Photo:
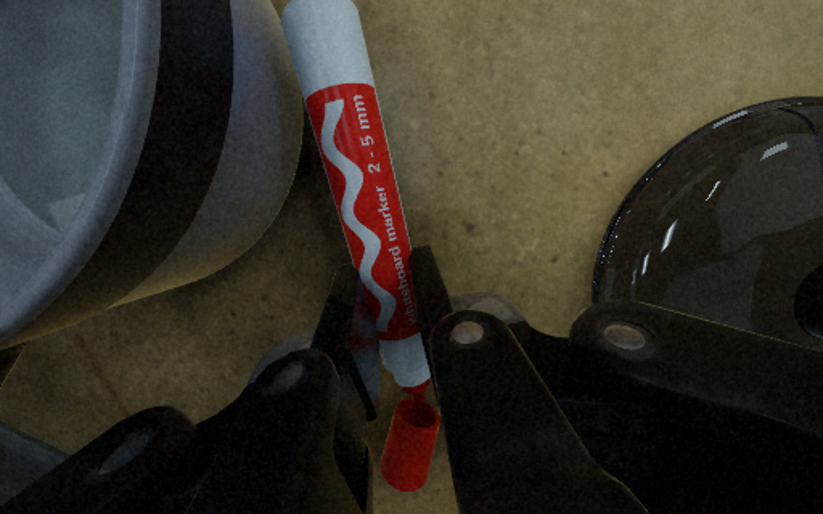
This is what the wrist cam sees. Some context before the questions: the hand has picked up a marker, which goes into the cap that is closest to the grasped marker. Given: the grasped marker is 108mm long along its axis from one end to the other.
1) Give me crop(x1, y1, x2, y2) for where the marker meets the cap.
crop(320, 290, 510, 480)
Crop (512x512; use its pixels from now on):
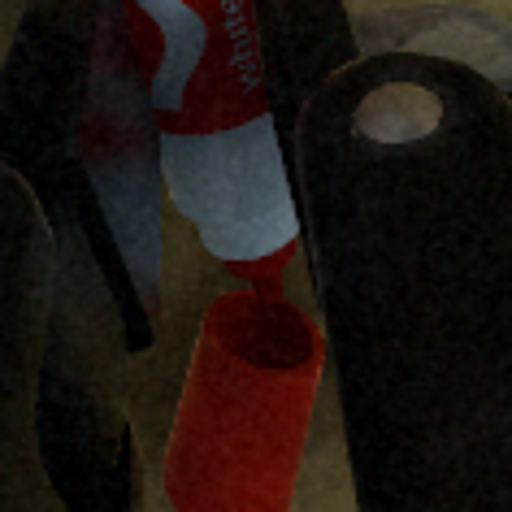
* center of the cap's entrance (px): (264, 330)
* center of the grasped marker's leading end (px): (270, 292)
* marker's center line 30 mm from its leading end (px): (212, 69)
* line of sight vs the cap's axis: 54°
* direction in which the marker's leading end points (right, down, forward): [0.22, 0.95, 0.23]
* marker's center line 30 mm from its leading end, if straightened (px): (329, 59)
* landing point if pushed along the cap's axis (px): (251, 367)
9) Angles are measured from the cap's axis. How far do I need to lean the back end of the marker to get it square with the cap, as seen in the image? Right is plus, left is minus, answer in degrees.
24°
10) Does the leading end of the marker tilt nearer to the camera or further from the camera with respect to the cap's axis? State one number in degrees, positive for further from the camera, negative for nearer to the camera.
11
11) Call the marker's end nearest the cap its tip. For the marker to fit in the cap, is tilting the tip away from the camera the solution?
No
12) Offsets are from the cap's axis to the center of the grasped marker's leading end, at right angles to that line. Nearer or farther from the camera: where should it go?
farther
